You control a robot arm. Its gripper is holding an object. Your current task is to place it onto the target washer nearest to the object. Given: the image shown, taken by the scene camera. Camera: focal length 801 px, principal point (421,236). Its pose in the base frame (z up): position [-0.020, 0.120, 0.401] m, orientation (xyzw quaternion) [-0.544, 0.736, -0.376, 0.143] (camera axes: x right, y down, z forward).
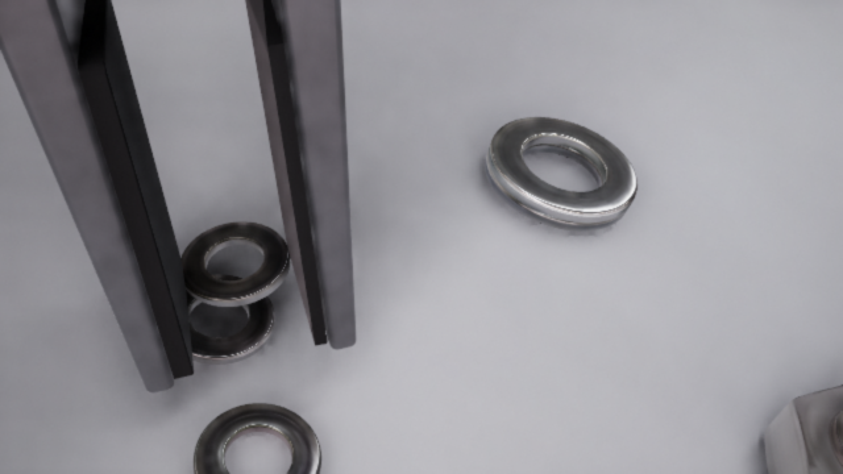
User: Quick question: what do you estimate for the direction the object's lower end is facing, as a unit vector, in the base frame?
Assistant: [-0.04, -0.19, -0.98]
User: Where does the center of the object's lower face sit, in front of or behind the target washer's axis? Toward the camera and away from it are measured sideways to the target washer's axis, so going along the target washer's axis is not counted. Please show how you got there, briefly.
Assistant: Lower end at (236,265), target washer at (219,313)
Gap along the axis ≈ 4.3 mm
Pushed straight on, it lands at (235,281)
Its miss has a component of 32.3 px away from the viewer
Scale that way ≈ 4.16 px/mm
Offset = 32.3 / 4.16 = 7.8 mm
So: behind
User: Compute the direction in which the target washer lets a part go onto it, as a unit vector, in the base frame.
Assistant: [0.00, 0.00, -1.00]
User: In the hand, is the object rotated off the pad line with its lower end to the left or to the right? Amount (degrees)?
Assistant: Hard to tell from this view: somewhere between 13° left and 15° right. I'd look again from closer, or from another side.
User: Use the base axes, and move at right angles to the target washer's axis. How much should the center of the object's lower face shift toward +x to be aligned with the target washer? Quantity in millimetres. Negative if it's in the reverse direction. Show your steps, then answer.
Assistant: Move to the right ≈ -2.5 mm, along [-0.25, -0.97, 0.00]
Move away from the viewer ≈ -7.8 mm, along [0.97, -0.25, 0.00]
x: -2.5 × -0.25 + -7.8 × 0.97 = -6.9 mm
So: -6.9
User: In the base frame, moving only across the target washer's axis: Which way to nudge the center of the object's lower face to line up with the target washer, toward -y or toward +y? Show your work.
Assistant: Move to the right ≈ -2.5 mm, along [-0.25, -0.97, 0.00]
Move away from the viewer ≈ -7.8 mm, along [0.97, -0.25, 0.00]
y: -2.5 × -0.97 + -7.8 × -0.25 = 4.4 mm
So: +y
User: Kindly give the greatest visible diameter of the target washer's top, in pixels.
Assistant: 114 px
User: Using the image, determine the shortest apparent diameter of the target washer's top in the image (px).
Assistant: 85 px
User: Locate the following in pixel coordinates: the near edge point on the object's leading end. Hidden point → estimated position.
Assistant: (234,307)
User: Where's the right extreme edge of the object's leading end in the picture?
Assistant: (290,261)
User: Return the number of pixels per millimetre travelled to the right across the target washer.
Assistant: 5.8
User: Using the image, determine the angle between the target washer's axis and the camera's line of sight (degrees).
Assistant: 40°
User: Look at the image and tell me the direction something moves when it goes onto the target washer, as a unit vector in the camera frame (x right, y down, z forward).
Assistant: [-0.20, 0.71, 0.68]
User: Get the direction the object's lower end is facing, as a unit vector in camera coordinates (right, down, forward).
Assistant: [-0.01, 0.70, 0.71]
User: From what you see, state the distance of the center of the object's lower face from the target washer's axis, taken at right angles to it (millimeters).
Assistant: 8.2 mm
